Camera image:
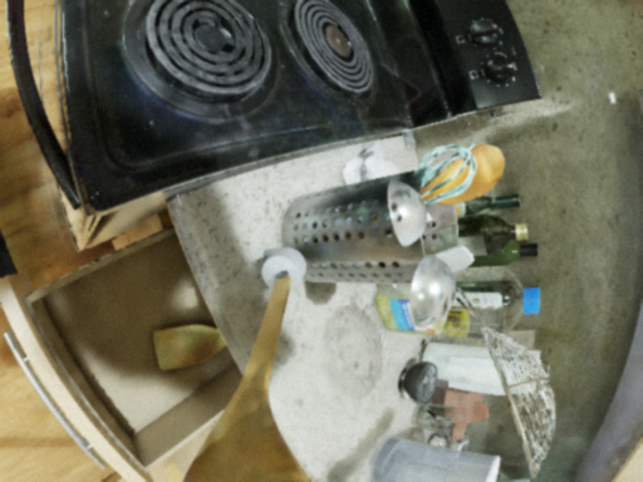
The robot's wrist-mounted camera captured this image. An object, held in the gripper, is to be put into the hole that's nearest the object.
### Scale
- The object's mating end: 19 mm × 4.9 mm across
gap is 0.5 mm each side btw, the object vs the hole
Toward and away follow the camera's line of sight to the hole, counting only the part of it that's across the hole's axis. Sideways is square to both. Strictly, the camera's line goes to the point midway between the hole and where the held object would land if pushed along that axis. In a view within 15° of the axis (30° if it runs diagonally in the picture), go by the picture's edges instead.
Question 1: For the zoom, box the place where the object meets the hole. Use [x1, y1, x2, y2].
[230, 240, 360, 370]
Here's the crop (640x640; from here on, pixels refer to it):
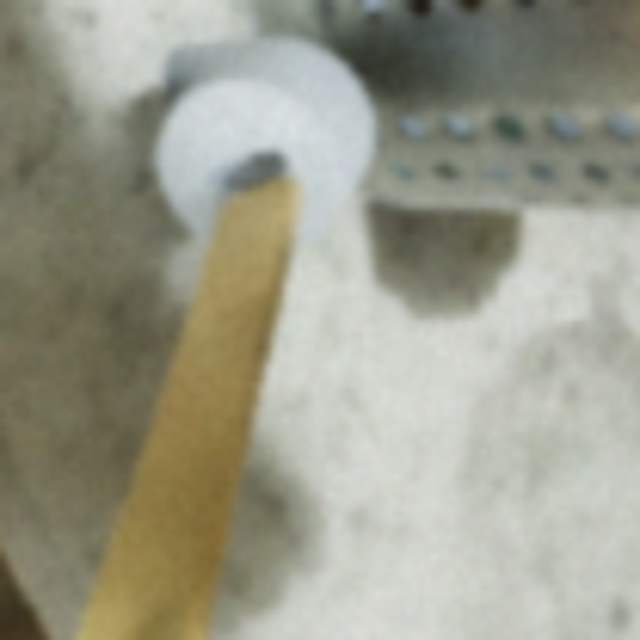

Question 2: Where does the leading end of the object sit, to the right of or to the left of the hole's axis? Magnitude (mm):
Right, 5.6 mm

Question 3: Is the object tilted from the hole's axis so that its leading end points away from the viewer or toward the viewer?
Away
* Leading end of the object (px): (263, 191)
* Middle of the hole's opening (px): (245, 171)
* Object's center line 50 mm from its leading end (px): (240, 280)
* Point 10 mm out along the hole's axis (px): (228, 190)
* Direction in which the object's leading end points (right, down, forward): [-0.04, -0.18, 0.98]

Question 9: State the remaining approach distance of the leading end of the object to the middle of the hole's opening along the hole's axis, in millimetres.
Unclear at this size: about 0 to 24 mm. A closer look would help.
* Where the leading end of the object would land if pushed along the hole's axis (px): (271, 183)
